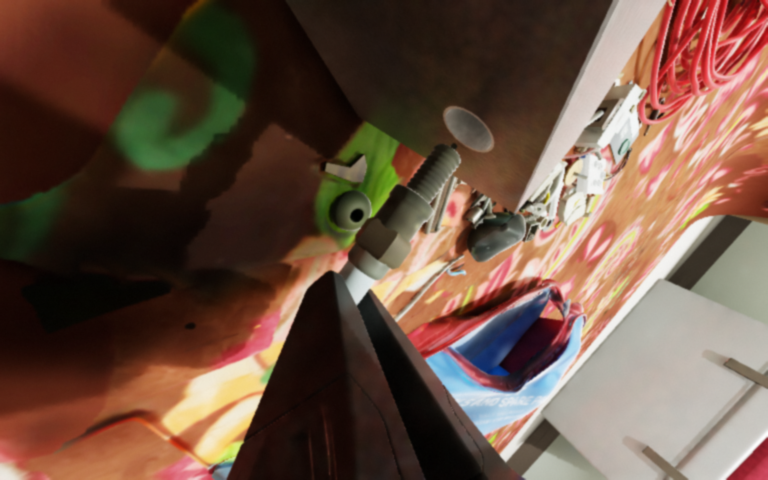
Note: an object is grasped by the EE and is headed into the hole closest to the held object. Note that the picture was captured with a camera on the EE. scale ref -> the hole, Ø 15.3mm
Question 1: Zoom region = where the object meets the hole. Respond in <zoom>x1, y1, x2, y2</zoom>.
<zoom>310, 60, 550, 300</zoom>
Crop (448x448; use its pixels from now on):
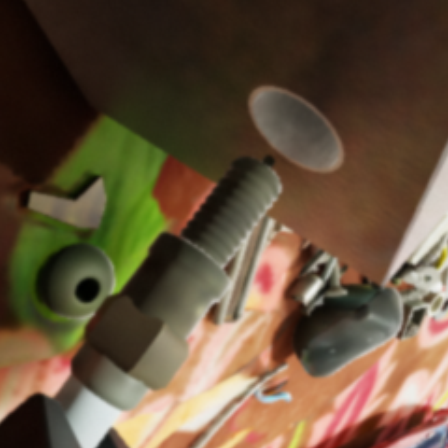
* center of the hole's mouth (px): [294, 132]
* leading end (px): [270, 158]
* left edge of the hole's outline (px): [254, 98]
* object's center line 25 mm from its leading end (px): [178, 283]
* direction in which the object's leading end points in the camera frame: [0.59, -0.81, 0.01]
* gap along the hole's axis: 2.8 mm
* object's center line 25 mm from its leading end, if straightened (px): [171, 279]
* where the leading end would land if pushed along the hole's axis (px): [282, 144]

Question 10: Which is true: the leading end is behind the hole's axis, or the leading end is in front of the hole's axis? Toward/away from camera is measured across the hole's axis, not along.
behind

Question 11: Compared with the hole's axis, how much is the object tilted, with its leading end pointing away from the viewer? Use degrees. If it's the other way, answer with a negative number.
+3

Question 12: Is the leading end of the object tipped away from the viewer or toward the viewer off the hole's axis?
away

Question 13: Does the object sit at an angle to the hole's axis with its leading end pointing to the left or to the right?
left
